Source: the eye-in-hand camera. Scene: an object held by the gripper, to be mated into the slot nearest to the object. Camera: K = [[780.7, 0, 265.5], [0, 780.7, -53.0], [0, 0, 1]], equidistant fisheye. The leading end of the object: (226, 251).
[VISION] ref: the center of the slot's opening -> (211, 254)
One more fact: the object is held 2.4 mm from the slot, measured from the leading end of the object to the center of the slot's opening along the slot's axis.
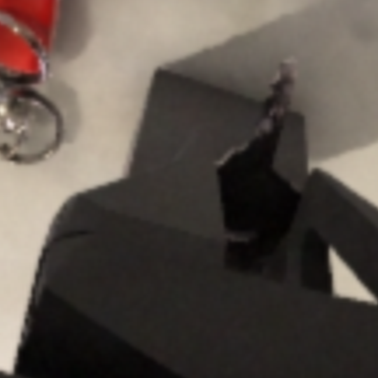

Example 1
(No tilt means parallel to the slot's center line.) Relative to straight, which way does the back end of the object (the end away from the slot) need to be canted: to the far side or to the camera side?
Camera side
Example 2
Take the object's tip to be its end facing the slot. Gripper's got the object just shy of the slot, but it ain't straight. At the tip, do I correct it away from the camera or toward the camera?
Away
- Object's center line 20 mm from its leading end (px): (254, 171)
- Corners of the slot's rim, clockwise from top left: (156, 232), (266, 263), (266, 274), (154, 243)
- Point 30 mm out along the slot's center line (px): (257, 156)
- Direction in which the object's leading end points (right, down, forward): [-0.31, 0.95, -0.01]
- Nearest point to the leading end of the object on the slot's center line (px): (215, 247)
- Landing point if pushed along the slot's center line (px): (223, 258)
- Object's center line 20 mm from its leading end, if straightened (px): (257, 187)
